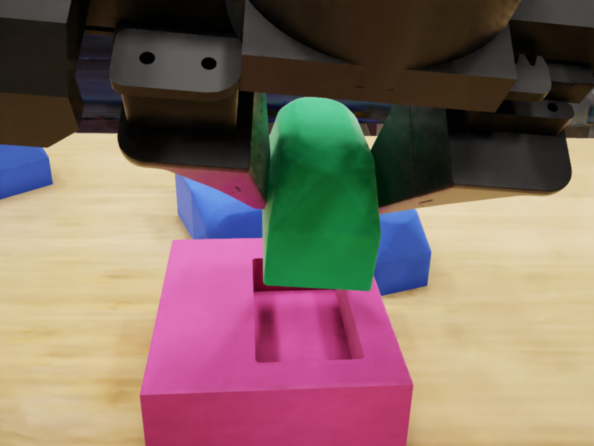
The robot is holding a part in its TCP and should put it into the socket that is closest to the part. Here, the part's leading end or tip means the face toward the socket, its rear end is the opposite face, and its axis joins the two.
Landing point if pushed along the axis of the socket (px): (307, 306)
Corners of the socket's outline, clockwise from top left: (252, 258), (336, 256), (364, 358), (255, 362)
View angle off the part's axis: 62 deg
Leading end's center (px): (309, 235)
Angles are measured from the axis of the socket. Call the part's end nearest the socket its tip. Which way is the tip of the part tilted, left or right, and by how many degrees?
Left, 5 degrees
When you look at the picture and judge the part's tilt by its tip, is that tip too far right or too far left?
The tip is too far left.
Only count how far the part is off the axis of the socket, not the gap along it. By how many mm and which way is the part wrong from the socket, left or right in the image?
2.2 mm right
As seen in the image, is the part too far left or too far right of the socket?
Too far right
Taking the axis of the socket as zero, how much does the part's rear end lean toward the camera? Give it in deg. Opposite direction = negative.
2
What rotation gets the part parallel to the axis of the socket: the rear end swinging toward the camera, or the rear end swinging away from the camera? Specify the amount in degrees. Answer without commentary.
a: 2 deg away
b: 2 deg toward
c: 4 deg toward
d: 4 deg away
a
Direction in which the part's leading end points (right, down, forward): [-0.10, 0.88, 0.46]
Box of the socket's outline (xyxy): [252, 256, 364, 362]
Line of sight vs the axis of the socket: 57 deg
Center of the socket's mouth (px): (301, 302)
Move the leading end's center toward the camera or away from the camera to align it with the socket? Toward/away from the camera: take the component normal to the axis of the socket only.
Away
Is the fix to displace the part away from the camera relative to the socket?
Yes
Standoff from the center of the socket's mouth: 28.1 mm
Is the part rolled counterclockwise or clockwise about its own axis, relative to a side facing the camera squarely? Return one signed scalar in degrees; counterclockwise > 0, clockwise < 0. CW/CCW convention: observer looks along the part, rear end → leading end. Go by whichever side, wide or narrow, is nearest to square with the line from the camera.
8
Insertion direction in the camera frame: [-0.02, 0.90, 0.43]
